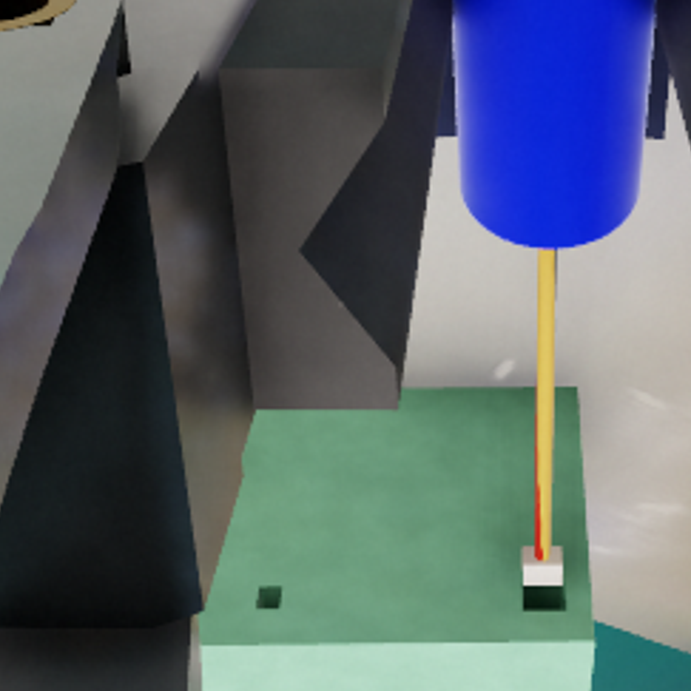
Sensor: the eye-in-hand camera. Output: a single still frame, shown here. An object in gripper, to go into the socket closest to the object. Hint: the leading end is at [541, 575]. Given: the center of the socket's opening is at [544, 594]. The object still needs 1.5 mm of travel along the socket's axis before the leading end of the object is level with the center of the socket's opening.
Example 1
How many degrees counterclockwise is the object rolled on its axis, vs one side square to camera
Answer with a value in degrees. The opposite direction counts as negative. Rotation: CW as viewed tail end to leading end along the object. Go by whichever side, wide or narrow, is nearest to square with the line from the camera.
3

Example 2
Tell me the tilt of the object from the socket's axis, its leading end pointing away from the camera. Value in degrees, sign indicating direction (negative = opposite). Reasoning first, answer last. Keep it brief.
Leading end at [541, 575]
50 mm back along its center line: [546, 362]
If it were straight, that would be at [551, 366]
The difference has a component of 4.0 px away from the camera
At about 6.67 px/mm, that's 4.0 / 6.67 = 0.6 mm
Its tail end leans asin(0.6 / 50) = 1° that way, so its leading end points towards the camera
Final answer: -1

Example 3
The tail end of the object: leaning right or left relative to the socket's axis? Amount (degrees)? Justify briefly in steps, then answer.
Leading end at [541, 575]
50 mm back along its center line: [546, 362]
If it were straight, that would be at [551, 366]
The difference has a component of 5.6 px left
At about 8.26 px/mm, that's 5.6 / 8.26 = 0.7 mm
Its tail end leans asin(0.7 / 50) = 1° that way, so its leading end points right
Final answer: Left, 1°

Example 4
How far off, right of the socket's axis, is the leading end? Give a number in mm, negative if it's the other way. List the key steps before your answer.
Leading end at [541, 575], socket at [544, 594]
Gap along the axis ≈ 1.5 mm
Pushed straight in, it lands at [541, 580]
Its miss has a component of 3.1 px left
Scale that way ≈ 6.81 px/mm
Offset = 3.1 / 6.81 = 0.5 mm
Final answer: -0.5

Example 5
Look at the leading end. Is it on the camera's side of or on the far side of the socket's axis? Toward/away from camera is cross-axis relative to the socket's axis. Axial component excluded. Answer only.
Far side

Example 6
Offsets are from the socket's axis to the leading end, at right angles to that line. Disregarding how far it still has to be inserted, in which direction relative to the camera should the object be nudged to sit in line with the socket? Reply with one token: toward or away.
toward

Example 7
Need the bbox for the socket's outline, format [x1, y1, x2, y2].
[522, 579, 566, 610]

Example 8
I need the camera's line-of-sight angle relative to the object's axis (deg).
29°

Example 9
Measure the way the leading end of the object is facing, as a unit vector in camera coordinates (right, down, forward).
[0.01, 0.75, 0.66]
